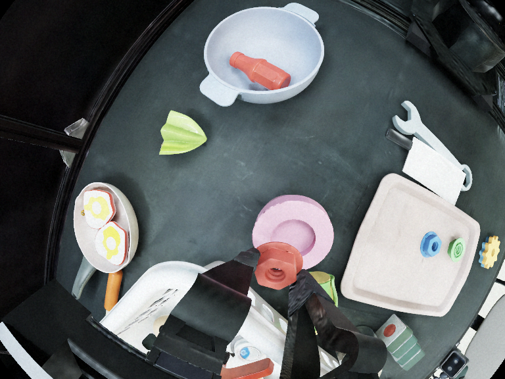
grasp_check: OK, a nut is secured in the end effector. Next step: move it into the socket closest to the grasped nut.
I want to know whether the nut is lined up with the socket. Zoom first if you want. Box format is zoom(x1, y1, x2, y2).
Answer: zoom(200, 200, 330, 330)
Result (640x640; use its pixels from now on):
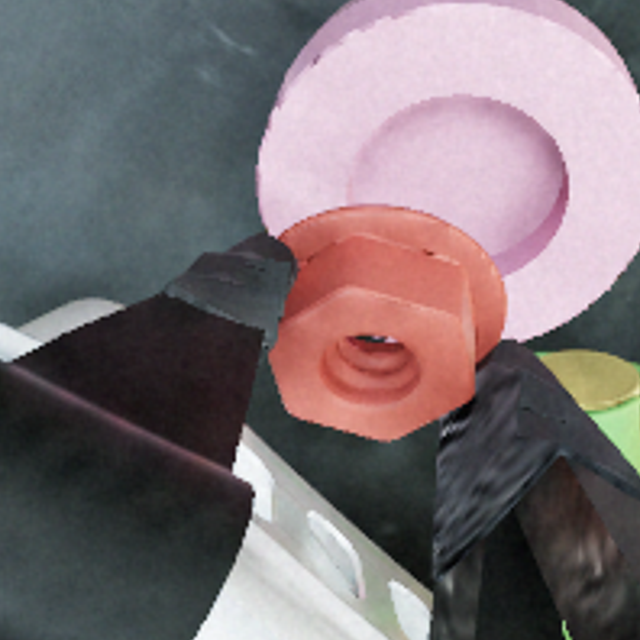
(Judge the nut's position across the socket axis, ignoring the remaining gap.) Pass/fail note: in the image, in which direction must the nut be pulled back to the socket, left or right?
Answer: Right
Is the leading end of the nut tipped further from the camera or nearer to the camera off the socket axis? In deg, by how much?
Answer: 5 degrees nearer
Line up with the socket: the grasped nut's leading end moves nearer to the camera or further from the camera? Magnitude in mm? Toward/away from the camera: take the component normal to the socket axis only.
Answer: 0.6 mm further
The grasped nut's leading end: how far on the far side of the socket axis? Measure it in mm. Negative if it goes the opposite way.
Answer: -0.6
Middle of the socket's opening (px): x=458, y=196
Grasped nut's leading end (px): x=377, y=305
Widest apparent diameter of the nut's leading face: 259 px
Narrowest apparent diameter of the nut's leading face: 192 px
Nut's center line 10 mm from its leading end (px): x=371, y=356
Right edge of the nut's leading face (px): x=507, y=308
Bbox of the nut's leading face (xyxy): [248, 201, 507, 393]
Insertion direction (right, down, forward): [0.15, -0.29, 0.95]
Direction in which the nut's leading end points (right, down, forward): [0.16, -0.37, 0.92]
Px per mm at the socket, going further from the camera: 5.4
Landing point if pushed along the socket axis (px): x=387, y=191
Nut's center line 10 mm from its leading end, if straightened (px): x=372, y=351
